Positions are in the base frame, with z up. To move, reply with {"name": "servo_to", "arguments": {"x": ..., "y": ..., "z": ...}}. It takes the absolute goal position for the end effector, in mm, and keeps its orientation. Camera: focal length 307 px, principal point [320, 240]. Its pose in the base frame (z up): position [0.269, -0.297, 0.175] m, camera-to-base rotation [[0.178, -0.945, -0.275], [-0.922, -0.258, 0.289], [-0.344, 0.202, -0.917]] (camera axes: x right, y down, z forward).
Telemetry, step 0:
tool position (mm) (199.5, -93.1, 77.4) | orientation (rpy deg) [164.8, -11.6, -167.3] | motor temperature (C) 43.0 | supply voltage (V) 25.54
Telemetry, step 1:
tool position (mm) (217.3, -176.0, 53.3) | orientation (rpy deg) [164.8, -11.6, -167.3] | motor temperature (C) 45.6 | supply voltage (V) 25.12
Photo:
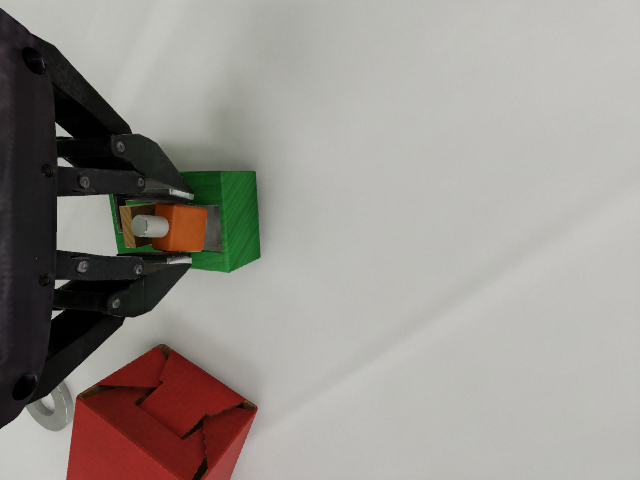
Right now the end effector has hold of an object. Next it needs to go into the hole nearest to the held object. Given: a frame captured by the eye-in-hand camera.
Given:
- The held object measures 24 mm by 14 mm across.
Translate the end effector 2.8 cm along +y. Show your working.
Now at (217.3, -176.0, 53.3)
Move by (0.0, 28.0, 0.0)
x: 217.3 + 0.0 = 217.3
y: -176.0 + 28.0 = -148.0
z: 53.3 + 0.0 = 53.3
Answer: {"name": "servo_to", "arguments": {"x": 217.3, "y": -148.0, "z": 53.3}}

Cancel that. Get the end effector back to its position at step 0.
{"name": "servo_to", "arguments": {"x": 199.5, "y": -93.1, "z": 77.4}}
